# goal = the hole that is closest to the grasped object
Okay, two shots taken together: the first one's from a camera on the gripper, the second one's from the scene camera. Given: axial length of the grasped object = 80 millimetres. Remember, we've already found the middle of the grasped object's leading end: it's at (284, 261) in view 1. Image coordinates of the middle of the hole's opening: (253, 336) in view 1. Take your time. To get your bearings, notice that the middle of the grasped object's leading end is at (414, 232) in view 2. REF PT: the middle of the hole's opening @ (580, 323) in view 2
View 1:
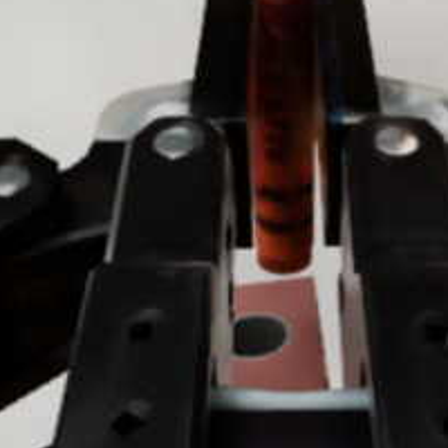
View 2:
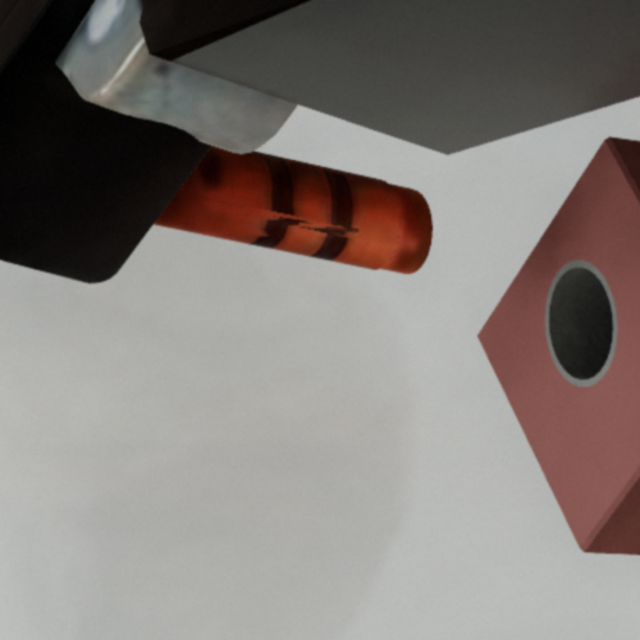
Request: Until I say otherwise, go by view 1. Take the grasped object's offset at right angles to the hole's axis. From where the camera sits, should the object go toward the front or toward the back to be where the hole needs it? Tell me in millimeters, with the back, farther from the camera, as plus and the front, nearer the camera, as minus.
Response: +3.4 mm

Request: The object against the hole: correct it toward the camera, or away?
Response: away

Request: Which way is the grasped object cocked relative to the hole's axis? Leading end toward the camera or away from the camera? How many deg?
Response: Away, 1.0 degrees

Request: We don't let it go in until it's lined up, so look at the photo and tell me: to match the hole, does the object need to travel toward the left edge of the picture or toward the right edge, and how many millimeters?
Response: Toward the left edge, 7.7 mm

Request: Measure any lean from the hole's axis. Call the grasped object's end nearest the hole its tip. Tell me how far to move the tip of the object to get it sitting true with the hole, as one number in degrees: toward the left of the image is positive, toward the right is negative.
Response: -6.8°
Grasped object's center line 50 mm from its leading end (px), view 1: (283, 2)
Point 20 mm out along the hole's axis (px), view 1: (238, 251)
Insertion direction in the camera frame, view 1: [0.14, 0.89, 0.44]
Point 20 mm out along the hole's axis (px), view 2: (418, 307)
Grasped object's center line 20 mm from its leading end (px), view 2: (235, 194)
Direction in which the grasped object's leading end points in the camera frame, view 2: [0.86, 0.15, 0.48]
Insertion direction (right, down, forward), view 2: [0.83, 0.06, 0.55]
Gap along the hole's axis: 18.7 mm
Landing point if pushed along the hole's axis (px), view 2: (565, 250)
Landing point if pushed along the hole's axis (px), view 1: (297, 342)
